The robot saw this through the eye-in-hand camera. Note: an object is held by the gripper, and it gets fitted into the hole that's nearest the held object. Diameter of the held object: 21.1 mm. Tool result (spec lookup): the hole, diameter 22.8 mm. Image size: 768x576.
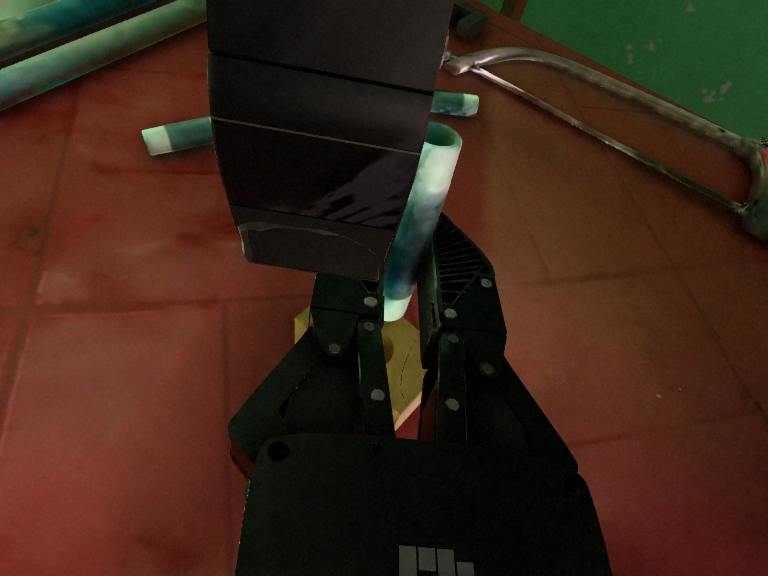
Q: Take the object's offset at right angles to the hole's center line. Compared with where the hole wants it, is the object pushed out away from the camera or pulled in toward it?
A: Pushed out
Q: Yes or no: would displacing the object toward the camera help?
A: Yes
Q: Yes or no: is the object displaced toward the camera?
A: No
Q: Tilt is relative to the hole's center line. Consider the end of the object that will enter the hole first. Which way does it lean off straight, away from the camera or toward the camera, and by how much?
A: Toward the camera, 9.8°
